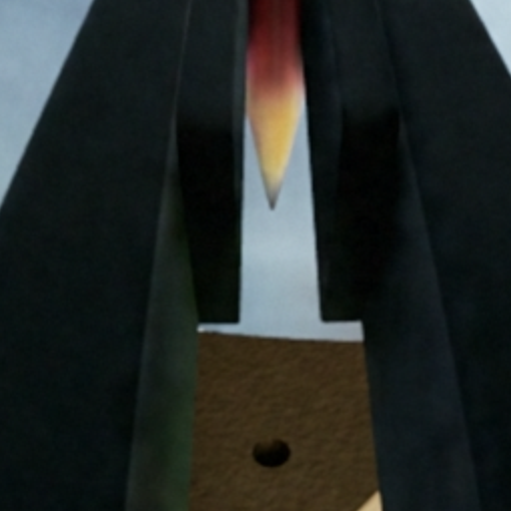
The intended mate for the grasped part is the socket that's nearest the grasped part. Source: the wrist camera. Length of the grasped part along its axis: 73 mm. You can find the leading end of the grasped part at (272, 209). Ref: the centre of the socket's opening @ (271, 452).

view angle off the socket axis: 29.7 degrees
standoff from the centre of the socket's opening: 63.4 mm
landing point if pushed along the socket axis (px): (272, 459)

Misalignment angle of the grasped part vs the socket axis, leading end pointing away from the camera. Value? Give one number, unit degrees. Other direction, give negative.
-5.9

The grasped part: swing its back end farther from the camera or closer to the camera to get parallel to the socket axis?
closer

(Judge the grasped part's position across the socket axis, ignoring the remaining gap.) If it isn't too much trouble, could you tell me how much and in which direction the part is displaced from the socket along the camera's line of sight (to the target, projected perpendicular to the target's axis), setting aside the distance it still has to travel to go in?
1.6 mm toward the camera
